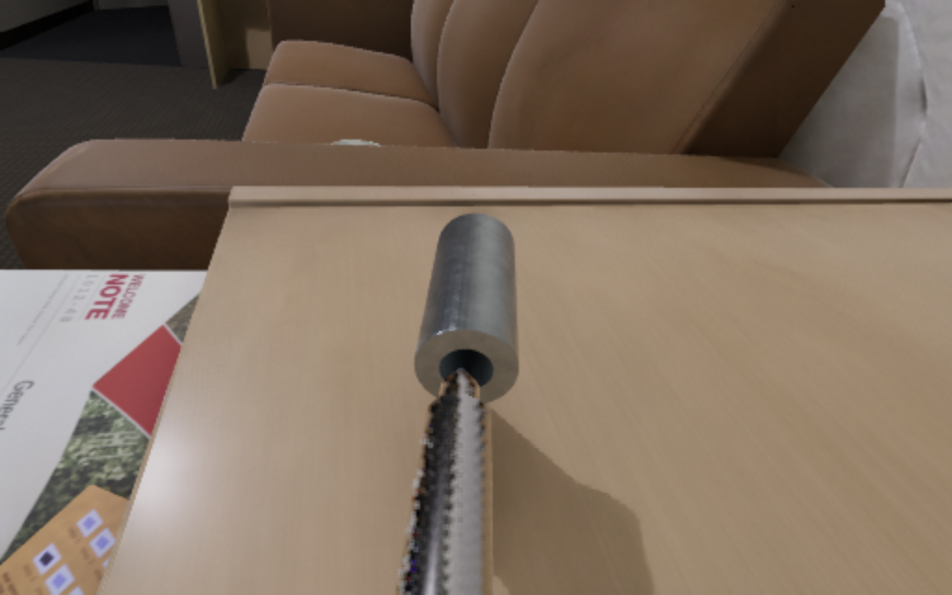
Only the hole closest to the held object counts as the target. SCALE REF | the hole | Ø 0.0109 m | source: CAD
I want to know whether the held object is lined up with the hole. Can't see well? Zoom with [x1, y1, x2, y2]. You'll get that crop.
[220, 85, 730, 595]
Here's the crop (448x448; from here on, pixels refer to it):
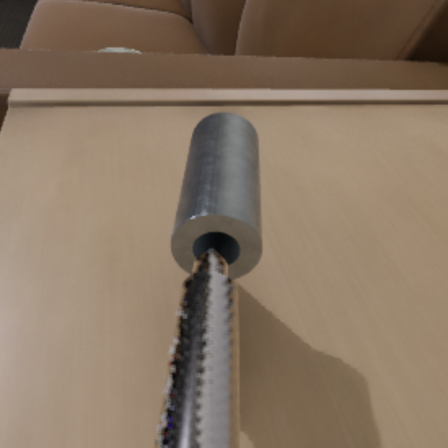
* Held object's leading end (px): (211, 251)
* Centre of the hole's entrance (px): (216, 249)
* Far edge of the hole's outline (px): (214, 266)
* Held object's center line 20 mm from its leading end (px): (205, 331)
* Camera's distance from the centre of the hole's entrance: 10.3 cm
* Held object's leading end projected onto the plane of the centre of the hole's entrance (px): (216, 201)

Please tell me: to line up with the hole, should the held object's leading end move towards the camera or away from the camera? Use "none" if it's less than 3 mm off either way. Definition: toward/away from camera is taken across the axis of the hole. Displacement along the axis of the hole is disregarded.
Away

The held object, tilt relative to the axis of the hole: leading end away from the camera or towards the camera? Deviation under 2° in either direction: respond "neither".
Away

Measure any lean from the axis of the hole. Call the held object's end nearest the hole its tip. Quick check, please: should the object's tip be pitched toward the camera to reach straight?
Yes
